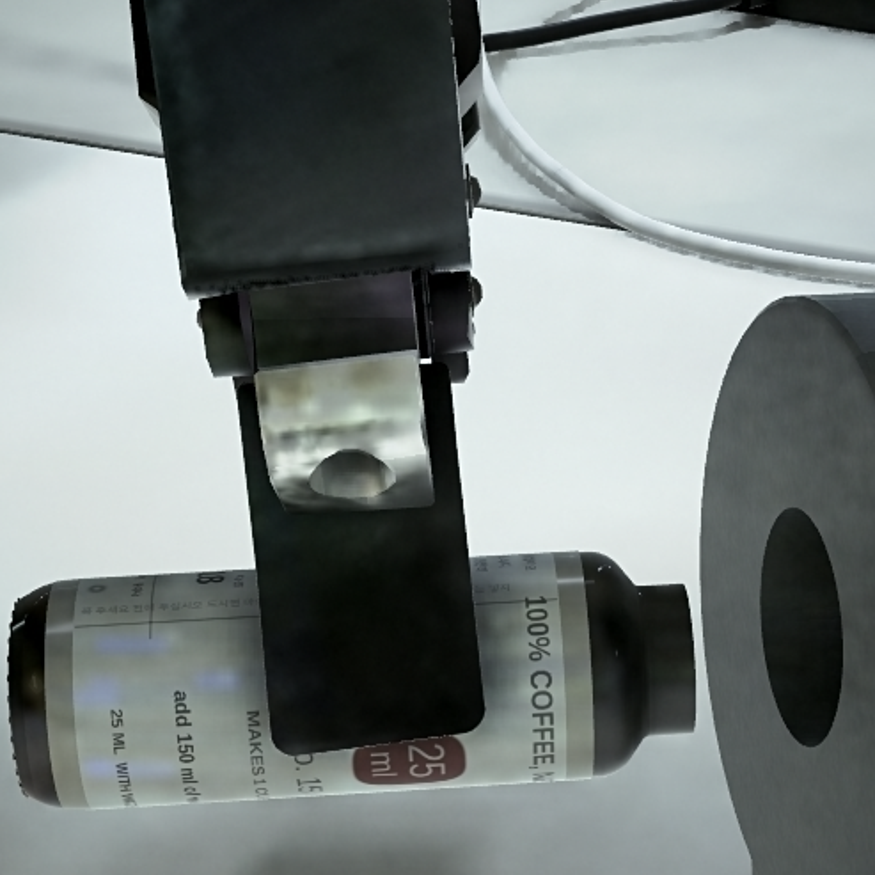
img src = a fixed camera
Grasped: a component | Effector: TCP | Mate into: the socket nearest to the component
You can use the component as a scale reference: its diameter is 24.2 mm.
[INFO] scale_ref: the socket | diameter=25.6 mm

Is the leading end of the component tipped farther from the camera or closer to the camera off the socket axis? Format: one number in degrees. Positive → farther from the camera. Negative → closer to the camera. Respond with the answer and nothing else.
-11
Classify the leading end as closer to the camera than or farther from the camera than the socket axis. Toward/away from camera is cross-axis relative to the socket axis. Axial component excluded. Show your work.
Leading end at [687, 658], socket at [799, 627]
Gap along the axis ≈ 11.9 mm
Pushed straight in, it lands at [793, 649]
Its miss has a component of 8.7 px farther from the camera
Scale that way ≈ 3.11 px/mm
Offset = 8.7 / 3.11 = 2.8 mm
Final answer: farther
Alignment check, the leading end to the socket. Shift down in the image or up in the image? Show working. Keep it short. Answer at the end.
Leading end at [687, 658], socket at [799, 627]
Gap along the axis ≈ 11.9 mm
Pushed straight in, it lands at [793, 649]
Its miss has a component of 22.2 px down in the image
Scale that way ≈ 9.35 px/mm
Offset = 22.2 / 9.35 = 2.4 mm
Final answer: up
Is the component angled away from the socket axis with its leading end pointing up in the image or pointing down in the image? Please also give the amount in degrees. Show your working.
Leading end at [687, 658]
50 mm back along its center line: [215, 686]
If it were straight, that would be at [217, 695]
The difference has a component of 9.5 px up in the image
At about 9.7 px/mm, that's 9.5 / 9.7 = 1.0 mm
Its back end leans asin(1.0 / 50) = 1° that way, so its leading end points down in the image
Final answer: 1 deg down
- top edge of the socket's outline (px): [789, 507]
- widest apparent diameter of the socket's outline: 240 px
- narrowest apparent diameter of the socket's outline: 80 px
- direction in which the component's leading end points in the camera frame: [1.00, -0.05, 0.06]
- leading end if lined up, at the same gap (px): [693, 635]
